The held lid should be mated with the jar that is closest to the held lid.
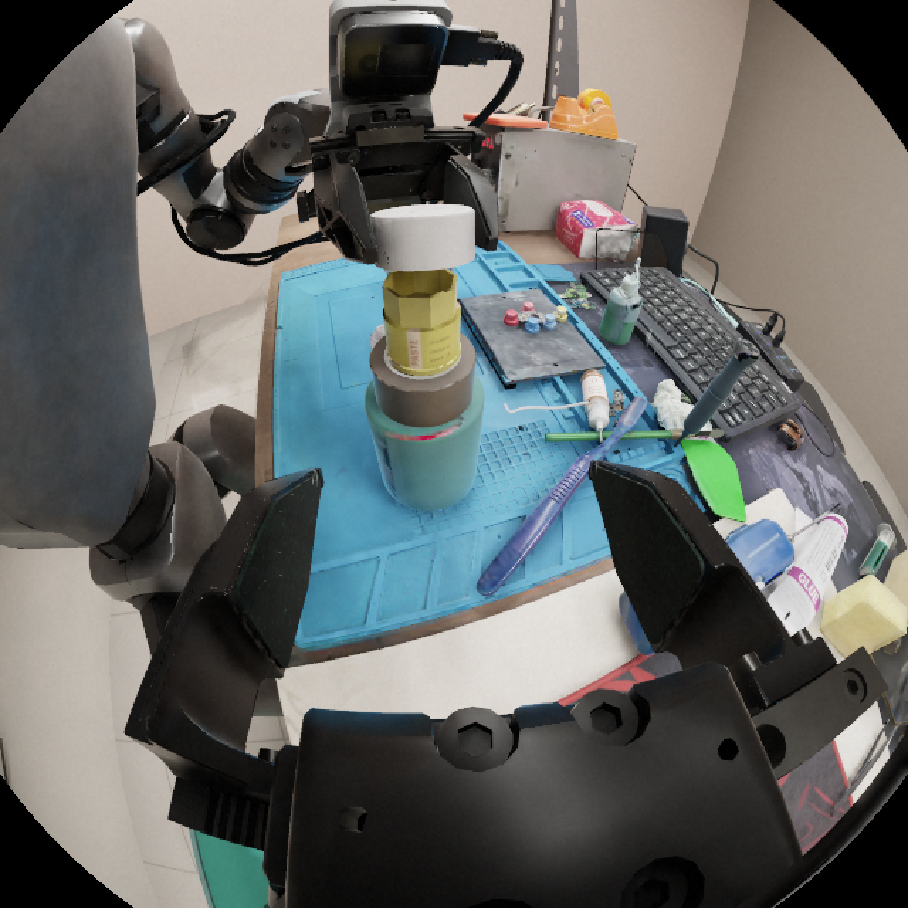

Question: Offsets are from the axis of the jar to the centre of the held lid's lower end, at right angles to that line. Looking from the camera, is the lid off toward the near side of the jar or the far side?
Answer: Near side
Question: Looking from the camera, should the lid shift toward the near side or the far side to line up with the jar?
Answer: Far side
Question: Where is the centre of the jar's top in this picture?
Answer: (420, 279)
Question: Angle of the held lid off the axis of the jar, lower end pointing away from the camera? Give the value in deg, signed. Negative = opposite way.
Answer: -12
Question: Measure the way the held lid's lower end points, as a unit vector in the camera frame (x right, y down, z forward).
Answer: [0.02, 0.73, 0.68]
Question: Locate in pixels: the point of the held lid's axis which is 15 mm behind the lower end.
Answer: (422, 216)
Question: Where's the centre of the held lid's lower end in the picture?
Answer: (424, 257)
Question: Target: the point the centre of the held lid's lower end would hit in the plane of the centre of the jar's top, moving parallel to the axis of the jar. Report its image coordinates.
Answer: (425, 296)
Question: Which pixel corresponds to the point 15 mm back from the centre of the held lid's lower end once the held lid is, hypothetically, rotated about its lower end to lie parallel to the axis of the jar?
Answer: (423, 218)
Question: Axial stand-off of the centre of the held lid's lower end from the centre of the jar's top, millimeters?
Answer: 16.2 mm
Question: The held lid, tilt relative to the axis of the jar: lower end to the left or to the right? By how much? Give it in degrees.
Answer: right, 1°
